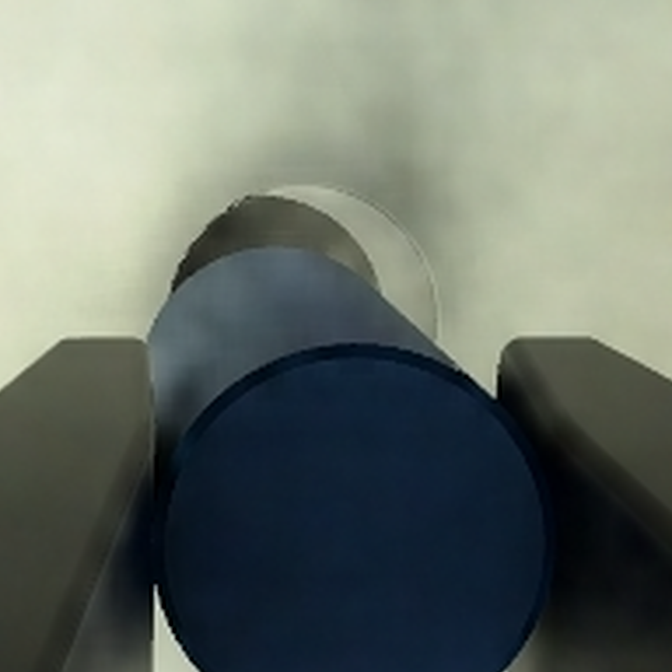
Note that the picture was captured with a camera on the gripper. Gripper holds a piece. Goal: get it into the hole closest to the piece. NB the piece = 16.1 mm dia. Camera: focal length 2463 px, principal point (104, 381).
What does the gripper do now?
Swing the piece's rear end 7° right and 6° up in the image, pivoting on its leading end. Move the piece 3.0 mm right and 3.5 mm up in the image. Then slide it straight in.
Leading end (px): (274, 381)
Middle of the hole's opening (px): (303, 321)
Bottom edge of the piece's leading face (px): (273, 515)
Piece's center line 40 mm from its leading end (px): (334, 505)
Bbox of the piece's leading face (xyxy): [138, 246, 409, 514]
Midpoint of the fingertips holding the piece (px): (292, 450)
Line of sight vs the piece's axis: 9°
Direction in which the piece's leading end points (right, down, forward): [0.00, -0.13, 0.99]
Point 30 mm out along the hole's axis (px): (424, 326)
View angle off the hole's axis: 12°
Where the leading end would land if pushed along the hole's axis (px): (255, 378)
